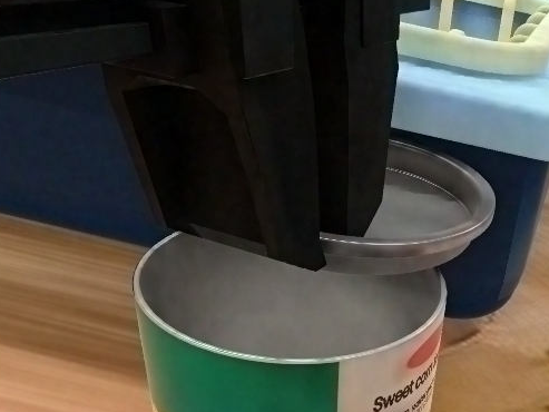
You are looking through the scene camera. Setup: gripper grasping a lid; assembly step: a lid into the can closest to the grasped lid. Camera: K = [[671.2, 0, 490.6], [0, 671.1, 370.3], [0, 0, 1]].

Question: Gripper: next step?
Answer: Move the lid 11.1 mm left and 20.5 mm closer to the camera. Then slide it straight in.
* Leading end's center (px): [354, 215]
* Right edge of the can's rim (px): [440, 282]
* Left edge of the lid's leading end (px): [224, 203]
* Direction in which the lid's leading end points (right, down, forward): [-0.17, 0.79, 0.59]
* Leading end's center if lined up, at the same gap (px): [299, 254]
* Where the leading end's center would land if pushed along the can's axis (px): [353, 233]
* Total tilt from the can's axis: 1°
